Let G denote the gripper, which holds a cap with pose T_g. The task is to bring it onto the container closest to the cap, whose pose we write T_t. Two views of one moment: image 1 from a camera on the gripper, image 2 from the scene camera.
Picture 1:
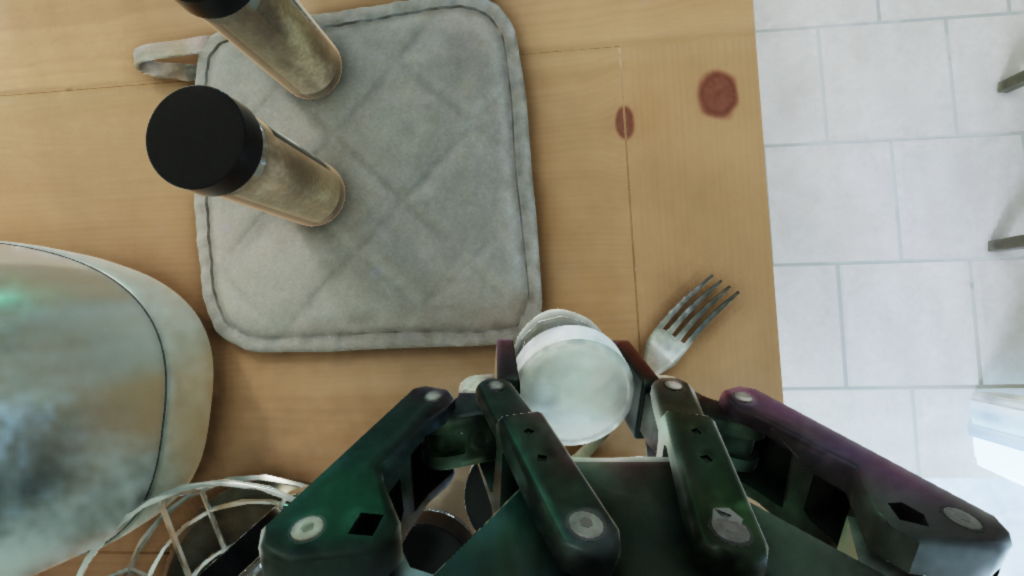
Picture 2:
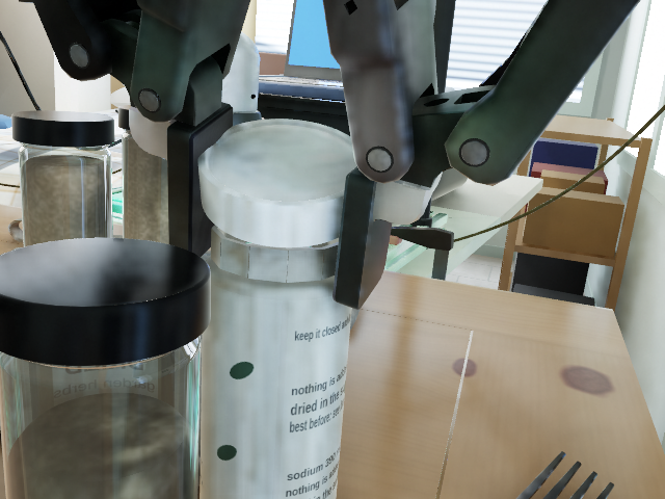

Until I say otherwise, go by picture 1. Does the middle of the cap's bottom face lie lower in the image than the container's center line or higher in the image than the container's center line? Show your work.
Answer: Leading end at [568, 377], container at [562, 362]
Gap along the axis ≈ 9.7 mm
Pushed straight on, it lands at [567, 373]
Its miss has a component of 10.2 px toward the bottom of the picture
Scale that way ≈ 2.59 px/mm
Offset = 10.2 / 2.59 = 3.9 mm
Answer: Lower
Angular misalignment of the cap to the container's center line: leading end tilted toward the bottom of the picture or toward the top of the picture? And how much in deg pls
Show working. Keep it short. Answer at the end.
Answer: Leading end at [568, 377]
10 mm back along its center line: [573, 392]
If it were straight, that would be at [570, 382]
The difference has a component of 10.2 px toward the bottom of the picture
At about 2.95 px/mm, that's 10.2 / 2.95 = 3.5 mm
Its back end leans asin(3.5 / 10) = 20° that way, so its leading end points toward the top of the picture
Answer: Up, 20°
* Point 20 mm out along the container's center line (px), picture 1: [564, 370]
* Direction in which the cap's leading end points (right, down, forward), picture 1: [-0.04, -0.31, 0.95]
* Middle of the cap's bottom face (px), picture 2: [285, 198]
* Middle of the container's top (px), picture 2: [281, 230]
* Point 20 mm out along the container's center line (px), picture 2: [286, 154]
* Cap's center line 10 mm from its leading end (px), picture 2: [285, 163]
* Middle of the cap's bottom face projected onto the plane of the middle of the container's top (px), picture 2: [282, 235]
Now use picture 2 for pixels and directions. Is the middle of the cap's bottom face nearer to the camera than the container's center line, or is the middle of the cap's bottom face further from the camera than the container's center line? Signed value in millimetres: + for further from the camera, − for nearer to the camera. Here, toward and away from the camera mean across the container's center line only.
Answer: -4.4
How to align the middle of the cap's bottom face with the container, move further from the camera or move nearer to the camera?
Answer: Further
